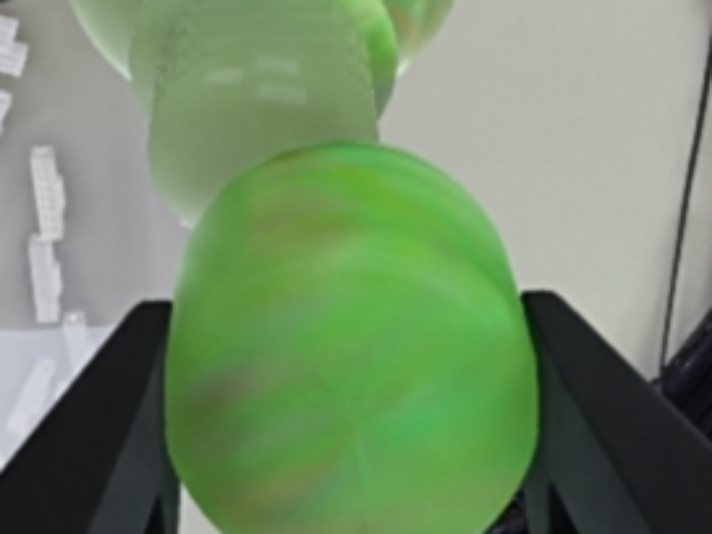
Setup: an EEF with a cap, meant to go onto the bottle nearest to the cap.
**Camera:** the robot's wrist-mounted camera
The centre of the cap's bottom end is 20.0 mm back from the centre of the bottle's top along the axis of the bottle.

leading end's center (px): [343, 293]
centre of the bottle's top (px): [263, 154]
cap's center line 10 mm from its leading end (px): [347, 353]
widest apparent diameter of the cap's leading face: 333 px
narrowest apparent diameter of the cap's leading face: 306 px
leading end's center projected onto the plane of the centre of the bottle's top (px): [334, 159]

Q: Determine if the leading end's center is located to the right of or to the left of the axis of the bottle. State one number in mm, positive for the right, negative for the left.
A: 7.3

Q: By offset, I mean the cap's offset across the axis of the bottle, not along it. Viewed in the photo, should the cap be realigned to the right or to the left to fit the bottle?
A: Left

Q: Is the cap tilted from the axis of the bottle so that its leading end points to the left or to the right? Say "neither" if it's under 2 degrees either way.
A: neither

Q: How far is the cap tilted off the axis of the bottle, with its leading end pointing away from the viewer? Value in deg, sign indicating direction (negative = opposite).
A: 13

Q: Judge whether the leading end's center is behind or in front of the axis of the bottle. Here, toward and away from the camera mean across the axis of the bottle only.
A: behind

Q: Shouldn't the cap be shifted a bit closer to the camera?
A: Yes
